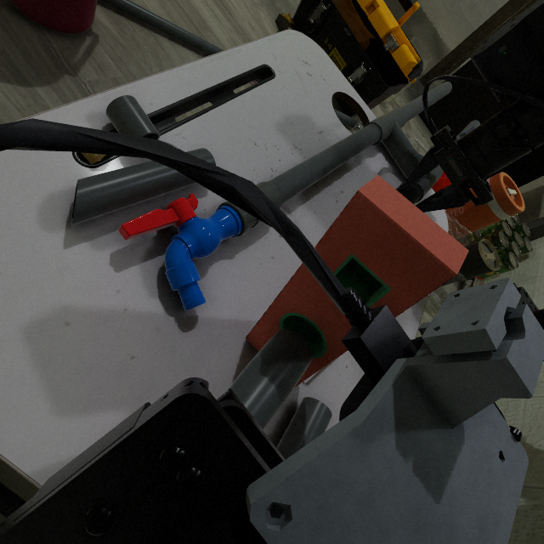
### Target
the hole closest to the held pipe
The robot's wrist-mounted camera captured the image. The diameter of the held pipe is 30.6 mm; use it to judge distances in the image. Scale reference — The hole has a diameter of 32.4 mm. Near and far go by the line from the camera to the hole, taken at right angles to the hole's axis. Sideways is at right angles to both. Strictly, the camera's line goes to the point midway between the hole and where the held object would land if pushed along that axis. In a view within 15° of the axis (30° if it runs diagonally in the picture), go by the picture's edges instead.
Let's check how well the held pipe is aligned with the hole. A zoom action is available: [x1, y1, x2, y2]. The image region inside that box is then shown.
[190, 280, 350, 440]
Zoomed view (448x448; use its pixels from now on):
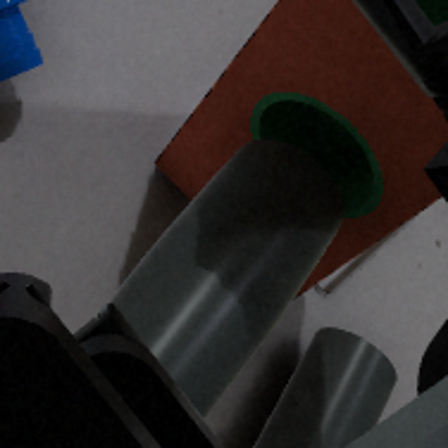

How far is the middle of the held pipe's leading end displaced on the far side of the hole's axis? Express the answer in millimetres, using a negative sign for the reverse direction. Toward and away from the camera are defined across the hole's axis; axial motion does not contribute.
+6

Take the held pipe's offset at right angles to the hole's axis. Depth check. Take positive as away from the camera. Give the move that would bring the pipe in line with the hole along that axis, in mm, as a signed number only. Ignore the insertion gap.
-6

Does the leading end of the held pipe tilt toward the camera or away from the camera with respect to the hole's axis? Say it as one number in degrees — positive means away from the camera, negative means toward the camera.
+6

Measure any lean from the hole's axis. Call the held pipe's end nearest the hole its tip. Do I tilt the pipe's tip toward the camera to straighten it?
Yes.
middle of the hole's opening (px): [314, 156]
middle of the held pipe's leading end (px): [287, 189]
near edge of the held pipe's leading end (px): [315, 158]
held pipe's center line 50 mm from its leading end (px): [168, 343]
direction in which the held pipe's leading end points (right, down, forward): [0.52, -0.46, 0.72]
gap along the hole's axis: 8 mm
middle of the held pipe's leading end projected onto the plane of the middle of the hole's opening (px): [306, 168]
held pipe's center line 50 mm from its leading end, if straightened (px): [152, 342]
